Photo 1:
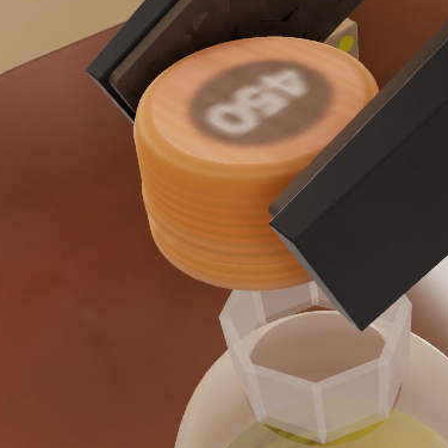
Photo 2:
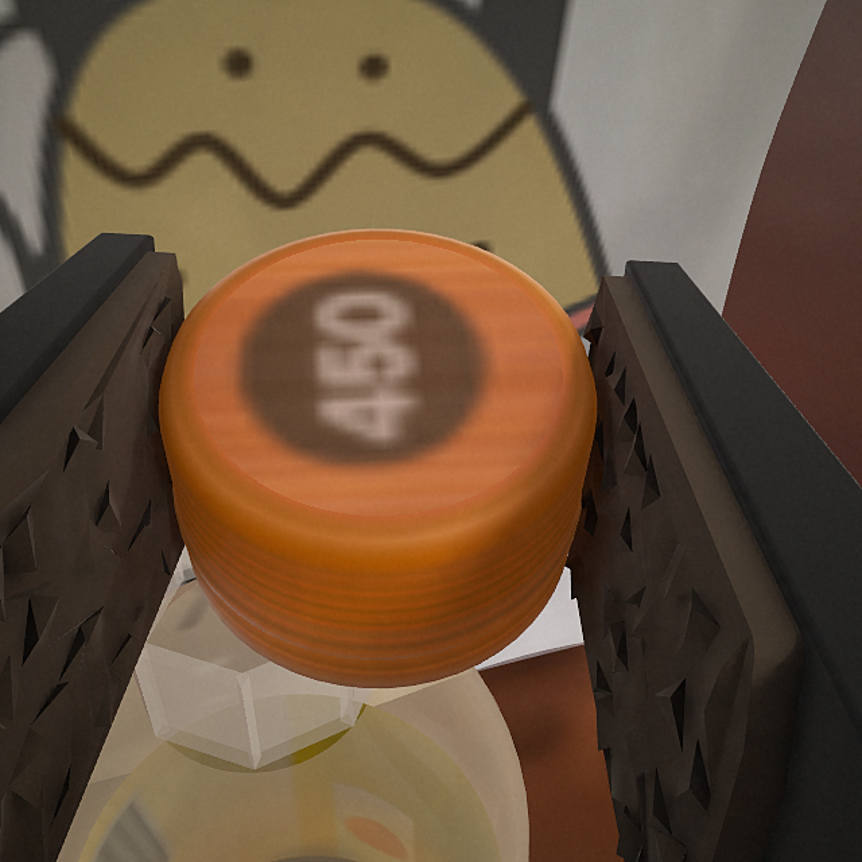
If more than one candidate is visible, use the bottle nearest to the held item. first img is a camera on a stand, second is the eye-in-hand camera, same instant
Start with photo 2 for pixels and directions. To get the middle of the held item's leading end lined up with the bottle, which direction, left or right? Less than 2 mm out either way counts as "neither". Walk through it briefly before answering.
Leading end at [380, 512], bottle at [247, 559]
Gap along the axis ≈ 10.4 mm
Pushed straight on, it lands at [378, 584]
Its miss has a component of 130.0 px right
Scale that way ≈ 10.98 px/mm
Offset = 130.0 / 10.98 = 11.8 mm
So: Left
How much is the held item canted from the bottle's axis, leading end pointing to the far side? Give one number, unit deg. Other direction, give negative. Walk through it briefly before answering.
If it were straight, the held item would be seen about 39° from end-on
It's seen about 34° from end-on
Its tail end leans 39 - 34 = 5° to the near side, so its leading end points to the far side
So: +5
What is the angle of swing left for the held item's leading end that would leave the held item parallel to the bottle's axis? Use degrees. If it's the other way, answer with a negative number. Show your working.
Leading end at [380, 512]
10 mm back along its center line: [380, 439]
If it were straight, that would be at [382, 430]
The difference has a component of 3.2 px left
At about 13.05 px/mm, that's 3.2 / 13.05 = 0.2 mm
Its tail end leans asin(0.2 / 10) = 1° that way, so its leading end points right
So: +1
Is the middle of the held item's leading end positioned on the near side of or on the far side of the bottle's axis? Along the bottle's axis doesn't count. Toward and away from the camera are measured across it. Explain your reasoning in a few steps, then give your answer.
Photo 2: leading end at [380, 512], bottle at [247, 559]
Photo 1: leading end at [260, 208], bottle at [312, 310]
Let g be the gap along the axis, d the offset away from photo 2's camera, and s the offset to the right in photo 2
s ≈ 11.8 mm
In photo 2 it looks 2.2 mm out along the axis: 0.6 g + 0.8 d - 0.08 s = 2.2
In photo 1 it looks 15.2 mm out along the axis: 0.59 g - 0.56 d + 0.58 s = 15.2
Solving: g = 10.5 mm, d = -3.9 mm
So: Near side
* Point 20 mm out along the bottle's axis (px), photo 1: [299, 213]
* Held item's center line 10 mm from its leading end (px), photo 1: [256, 153]
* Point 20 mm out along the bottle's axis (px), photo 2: [227, 406]
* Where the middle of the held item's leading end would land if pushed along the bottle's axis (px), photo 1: [268, 255]
